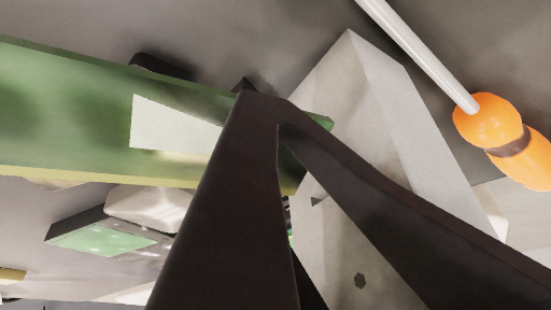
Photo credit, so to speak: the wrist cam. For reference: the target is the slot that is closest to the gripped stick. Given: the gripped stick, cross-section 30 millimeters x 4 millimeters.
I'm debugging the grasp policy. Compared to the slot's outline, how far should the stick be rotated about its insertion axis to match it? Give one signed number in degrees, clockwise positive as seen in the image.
20°
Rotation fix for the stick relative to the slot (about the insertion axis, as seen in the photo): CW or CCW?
CW
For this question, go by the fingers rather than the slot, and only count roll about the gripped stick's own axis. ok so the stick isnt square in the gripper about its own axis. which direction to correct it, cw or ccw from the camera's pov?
cw
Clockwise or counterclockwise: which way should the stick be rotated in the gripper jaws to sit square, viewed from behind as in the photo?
Clockwise
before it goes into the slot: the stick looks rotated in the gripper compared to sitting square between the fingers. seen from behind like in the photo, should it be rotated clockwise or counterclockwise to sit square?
clockwise
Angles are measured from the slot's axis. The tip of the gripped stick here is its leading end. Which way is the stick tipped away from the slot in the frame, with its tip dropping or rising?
rising
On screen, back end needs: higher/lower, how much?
Higher, 8°
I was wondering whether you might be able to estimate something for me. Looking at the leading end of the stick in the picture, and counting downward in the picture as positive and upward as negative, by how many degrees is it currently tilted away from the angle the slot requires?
-8°
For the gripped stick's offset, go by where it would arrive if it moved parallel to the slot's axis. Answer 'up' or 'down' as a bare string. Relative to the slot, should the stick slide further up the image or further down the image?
down
